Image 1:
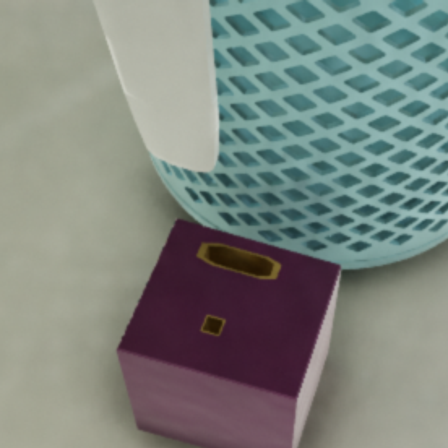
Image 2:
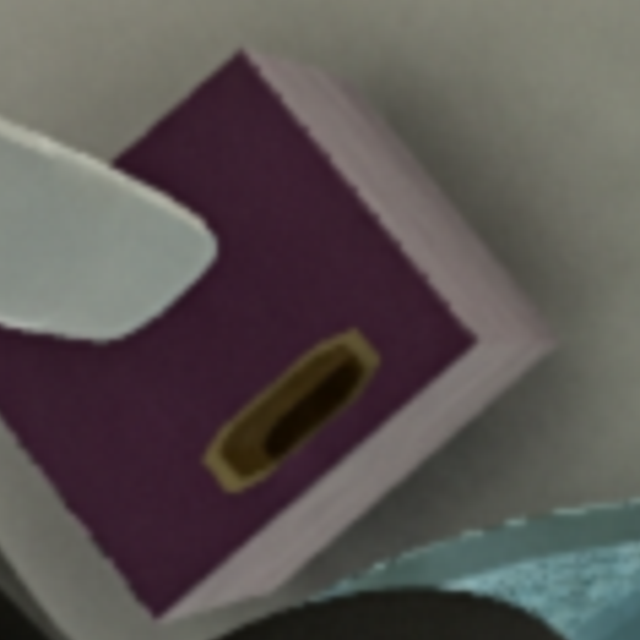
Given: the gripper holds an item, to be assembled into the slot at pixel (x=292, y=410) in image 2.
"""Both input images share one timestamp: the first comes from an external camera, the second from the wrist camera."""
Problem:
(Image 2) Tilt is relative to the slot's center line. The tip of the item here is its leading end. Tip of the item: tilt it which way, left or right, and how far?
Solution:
7° to the left

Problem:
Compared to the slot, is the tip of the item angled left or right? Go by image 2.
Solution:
Right.

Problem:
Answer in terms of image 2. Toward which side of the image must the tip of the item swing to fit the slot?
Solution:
Left

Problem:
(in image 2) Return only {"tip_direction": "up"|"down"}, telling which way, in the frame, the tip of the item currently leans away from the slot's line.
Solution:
{"tip_direction": "down"}

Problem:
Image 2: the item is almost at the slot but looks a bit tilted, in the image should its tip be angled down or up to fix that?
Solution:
its tip should be angled up.

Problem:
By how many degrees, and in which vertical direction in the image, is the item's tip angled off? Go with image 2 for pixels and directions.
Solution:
7° down

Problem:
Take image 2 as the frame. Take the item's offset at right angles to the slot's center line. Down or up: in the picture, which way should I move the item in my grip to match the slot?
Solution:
down
